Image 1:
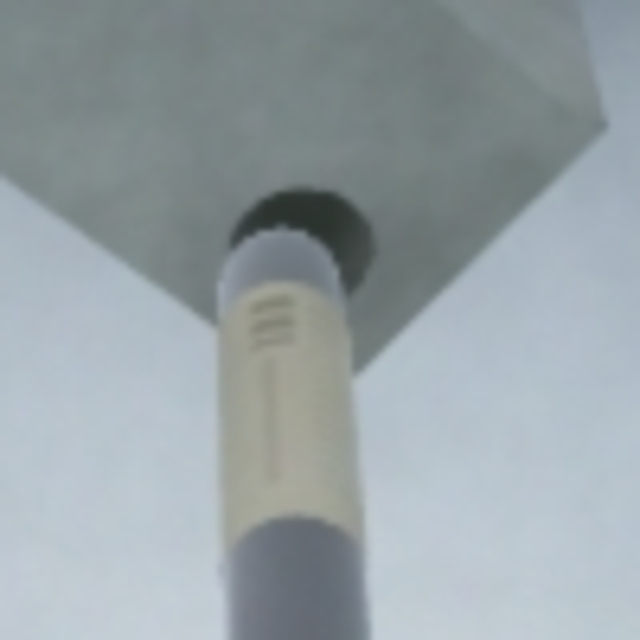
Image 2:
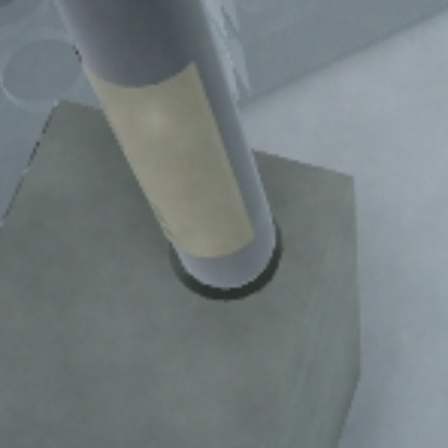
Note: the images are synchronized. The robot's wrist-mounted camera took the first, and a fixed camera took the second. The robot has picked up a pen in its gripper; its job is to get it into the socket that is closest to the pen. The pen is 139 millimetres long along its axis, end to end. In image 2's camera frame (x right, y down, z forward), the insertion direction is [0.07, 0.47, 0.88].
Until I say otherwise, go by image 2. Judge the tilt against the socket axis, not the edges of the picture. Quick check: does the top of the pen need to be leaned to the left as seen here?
No.

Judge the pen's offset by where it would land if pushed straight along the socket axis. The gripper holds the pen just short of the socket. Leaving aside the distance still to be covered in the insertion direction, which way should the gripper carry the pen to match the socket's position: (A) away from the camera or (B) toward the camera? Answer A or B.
A

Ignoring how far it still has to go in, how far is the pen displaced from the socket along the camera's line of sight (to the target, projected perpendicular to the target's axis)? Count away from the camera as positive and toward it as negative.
-1.9 mm

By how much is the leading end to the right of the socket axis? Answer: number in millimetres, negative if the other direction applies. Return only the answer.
0.2

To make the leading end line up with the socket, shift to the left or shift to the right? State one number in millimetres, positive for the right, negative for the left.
-0.2

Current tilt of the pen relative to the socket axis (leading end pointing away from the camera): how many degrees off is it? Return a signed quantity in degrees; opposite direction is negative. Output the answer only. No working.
1
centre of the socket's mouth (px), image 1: (302, 253)
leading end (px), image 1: (279, 272)
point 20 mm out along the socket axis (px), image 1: (312, 393)
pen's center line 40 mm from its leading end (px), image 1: (294, 548)
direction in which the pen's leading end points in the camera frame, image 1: [-0.02, -0.62, 0.78]
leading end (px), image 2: (230, 250)
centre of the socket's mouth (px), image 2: (226, 246)
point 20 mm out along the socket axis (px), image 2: (206, 154)
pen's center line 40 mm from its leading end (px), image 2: (150, 50)
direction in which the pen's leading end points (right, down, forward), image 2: [0.13, 0.44, 0.89]
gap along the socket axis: 3.0 mm
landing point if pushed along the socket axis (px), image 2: (232, 262)
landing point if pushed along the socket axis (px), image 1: (278, 252)
